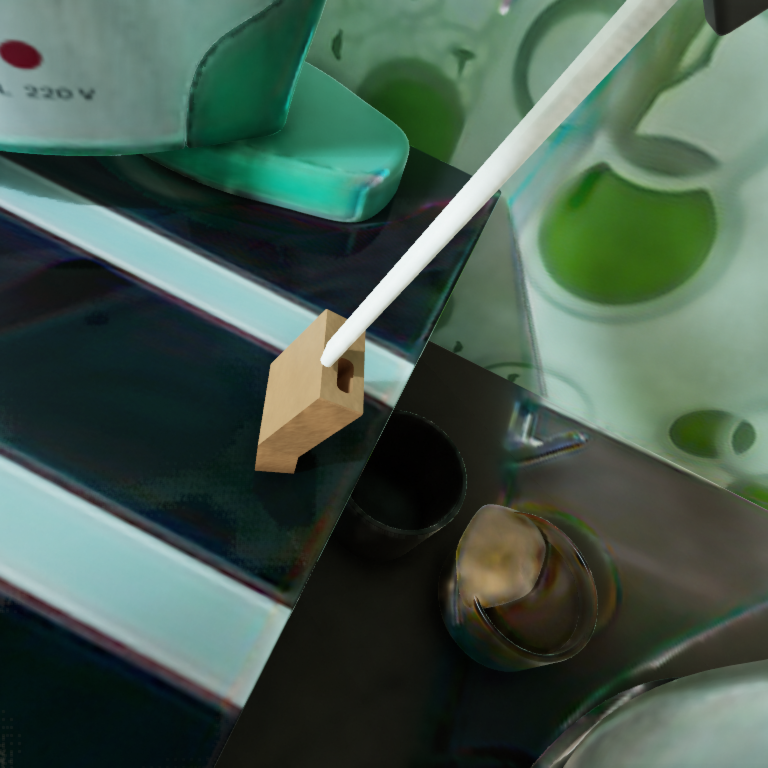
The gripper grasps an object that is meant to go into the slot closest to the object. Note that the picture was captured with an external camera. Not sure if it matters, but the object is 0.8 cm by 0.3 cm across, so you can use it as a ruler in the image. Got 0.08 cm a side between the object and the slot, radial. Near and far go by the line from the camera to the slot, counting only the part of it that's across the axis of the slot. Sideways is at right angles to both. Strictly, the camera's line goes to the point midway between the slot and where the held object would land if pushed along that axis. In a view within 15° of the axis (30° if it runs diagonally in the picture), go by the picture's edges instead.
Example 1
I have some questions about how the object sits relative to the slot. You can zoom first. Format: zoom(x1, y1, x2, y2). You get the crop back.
zoom(260, 280, 440, 460)
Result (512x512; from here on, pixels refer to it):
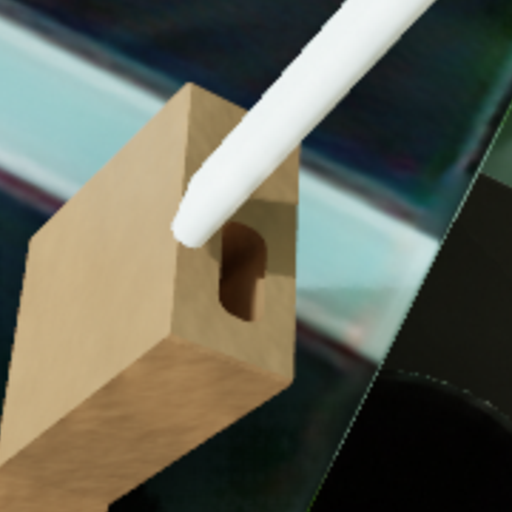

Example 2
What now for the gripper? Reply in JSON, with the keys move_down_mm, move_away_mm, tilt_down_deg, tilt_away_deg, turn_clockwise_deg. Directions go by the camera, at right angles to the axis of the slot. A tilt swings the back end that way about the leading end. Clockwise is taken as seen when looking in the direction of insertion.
{"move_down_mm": 6.3, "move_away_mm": 1.9, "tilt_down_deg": 5, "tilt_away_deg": 3, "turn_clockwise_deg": -15}

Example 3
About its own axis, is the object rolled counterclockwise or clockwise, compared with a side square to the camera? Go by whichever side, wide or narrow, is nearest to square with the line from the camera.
Counterclockwise

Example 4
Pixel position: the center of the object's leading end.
(198, 209)

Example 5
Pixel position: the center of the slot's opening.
(243, 271)

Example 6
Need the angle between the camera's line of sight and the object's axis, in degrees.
43.3

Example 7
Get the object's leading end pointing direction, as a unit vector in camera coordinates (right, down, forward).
[-0.54, 0.46, 0.70]

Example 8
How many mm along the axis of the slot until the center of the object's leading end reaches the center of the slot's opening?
2.4 mm

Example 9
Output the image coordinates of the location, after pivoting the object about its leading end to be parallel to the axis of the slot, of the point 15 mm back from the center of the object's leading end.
(307, 115)

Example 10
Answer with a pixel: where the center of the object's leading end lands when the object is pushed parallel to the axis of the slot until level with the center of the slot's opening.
(182, 223)
